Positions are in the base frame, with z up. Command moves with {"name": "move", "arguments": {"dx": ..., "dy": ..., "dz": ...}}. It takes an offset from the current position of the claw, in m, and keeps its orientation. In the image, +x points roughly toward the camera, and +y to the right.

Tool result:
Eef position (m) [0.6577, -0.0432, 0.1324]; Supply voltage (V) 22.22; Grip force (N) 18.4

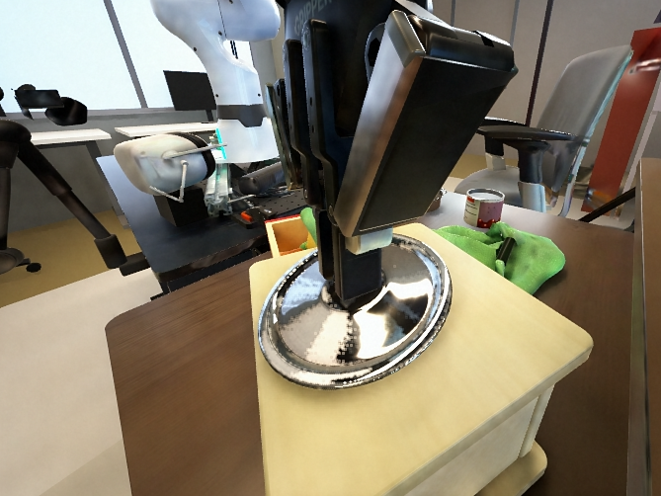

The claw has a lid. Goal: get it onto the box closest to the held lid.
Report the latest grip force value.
18.4 N

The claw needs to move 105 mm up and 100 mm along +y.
{"name": "move", "arguments": {"dx": 0.0000, "dy": 0.1000, "dz": 0.1050}}
